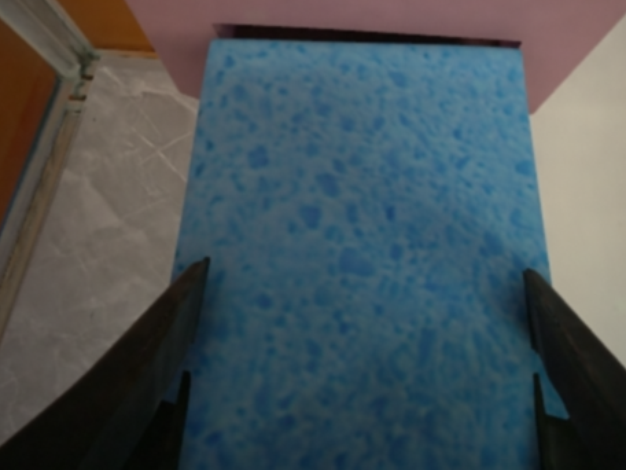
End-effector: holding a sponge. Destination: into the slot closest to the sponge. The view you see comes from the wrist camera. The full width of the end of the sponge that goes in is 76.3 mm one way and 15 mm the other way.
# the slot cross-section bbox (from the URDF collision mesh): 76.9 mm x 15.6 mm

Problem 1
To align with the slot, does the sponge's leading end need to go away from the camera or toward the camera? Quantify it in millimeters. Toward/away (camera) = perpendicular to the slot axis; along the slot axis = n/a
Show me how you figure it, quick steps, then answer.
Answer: Leading end at (363, 52), slot at (366, 48)
Gap along the axis ≈ 1.3 mm
Pushed straight in, it lands at (363, 48)
Its miss has a component of 0.0 px away from the camera
Scale that way ≈ 2.14 px/mm
Offset = 0.0 / 2.14 = 0.0 mm
Final answer: 0.0 mm
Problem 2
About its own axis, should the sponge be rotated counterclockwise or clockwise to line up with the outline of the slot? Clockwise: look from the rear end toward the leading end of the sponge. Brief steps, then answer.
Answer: Across its leading end, its midline runs from (219, 49) to (509, 56)
Matched to the slot, that would run from (216, 45) to (506, 60)
So it's rolled about 4° counterclockwise
Final answer: clockwise
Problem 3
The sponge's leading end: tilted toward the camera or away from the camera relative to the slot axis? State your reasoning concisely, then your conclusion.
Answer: Leading end at (363, 52)
50 mm back along its center line: (357, 263)
If it were straight, that would be at (355, 260)
The difference has a component of 3.7 px away from the camera
At about 0.72 px/mm, that's 3.7 / 0.72 = 5.1 mm
Its rear end leans asin(5.1 / 50) = 6° that way, so its leading end points toward the camera
Final answer: toward
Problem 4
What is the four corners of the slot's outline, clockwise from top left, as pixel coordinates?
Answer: (213, 21), (524, 41), (503, 73), (225, 55)
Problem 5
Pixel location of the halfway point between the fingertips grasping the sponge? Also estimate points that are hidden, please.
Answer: (363, 283)
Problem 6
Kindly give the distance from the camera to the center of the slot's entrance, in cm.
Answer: 11.8 cm
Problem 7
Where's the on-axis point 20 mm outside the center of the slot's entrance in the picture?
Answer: (364, 119)
